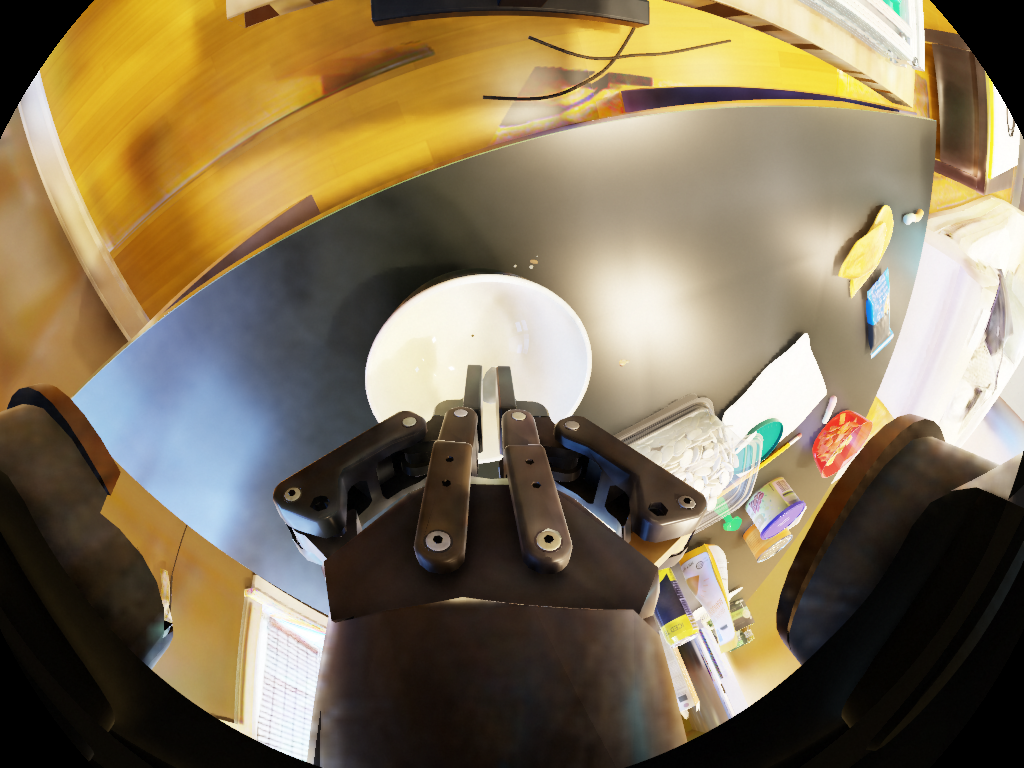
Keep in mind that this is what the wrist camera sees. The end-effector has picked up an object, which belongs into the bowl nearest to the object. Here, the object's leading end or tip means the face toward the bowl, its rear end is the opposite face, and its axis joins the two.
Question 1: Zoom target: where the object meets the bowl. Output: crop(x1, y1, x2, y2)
crop(260, 110, 650, 500)
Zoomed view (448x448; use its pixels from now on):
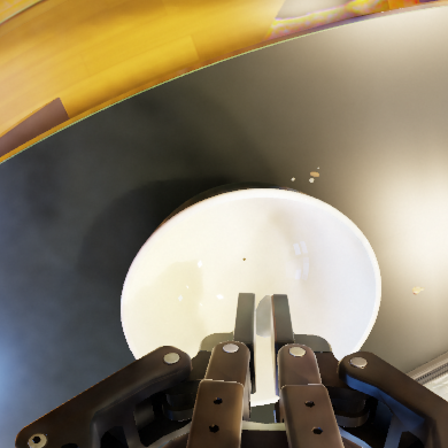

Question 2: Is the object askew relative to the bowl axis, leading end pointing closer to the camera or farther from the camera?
farther

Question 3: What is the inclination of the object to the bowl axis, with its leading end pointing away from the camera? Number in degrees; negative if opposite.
5

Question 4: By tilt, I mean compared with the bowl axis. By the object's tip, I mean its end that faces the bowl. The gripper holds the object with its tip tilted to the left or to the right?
The tip is tilted to the right.

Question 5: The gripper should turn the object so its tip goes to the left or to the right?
So the tip goes to the left.

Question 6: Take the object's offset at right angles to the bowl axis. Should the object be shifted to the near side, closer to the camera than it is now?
No
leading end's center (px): (267, 314)
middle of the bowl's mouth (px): (255, 317)
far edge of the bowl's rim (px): (278, 398)
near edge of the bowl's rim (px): (224, 202)
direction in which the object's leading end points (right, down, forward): [-0.13, -0.54, 0.83]
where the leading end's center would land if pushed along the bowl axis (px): (263, 302)
